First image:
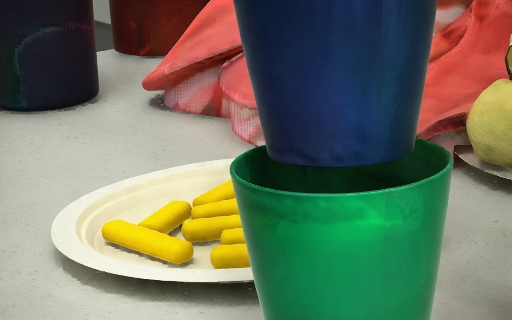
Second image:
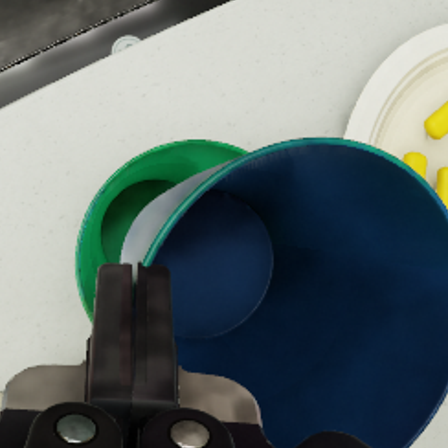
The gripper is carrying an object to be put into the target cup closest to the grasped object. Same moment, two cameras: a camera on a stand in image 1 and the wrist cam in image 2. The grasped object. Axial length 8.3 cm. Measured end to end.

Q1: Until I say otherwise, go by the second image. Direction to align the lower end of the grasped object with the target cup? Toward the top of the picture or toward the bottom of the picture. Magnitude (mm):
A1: 0.0 mm

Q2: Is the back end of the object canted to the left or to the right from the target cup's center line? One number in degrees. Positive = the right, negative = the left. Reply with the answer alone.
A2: 3

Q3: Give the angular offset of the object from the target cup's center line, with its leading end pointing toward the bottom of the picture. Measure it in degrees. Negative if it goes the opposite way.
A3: -1
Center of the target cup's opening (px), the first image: (341, 161)
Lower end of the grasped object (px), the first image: (340, 151)
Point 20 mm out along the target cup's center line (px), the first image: (338, 106)
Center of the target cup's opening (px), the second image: (198, 262)
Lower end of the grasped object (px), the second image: (199, 264)
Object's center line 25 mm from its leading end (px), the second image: (225, 279)
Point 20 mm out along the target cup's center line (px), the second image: (214, 273)
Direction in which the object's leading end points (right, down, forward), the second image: [-0.28, -0.08, 0.96]
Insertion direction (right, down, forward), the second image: [-0.23, -0.06, 0.97]
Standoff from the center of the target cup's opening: 3.6 mm
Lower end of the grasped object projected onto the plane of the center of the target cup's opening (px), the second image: (197, 262)
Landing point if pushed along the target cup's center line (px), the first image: (341, 161)
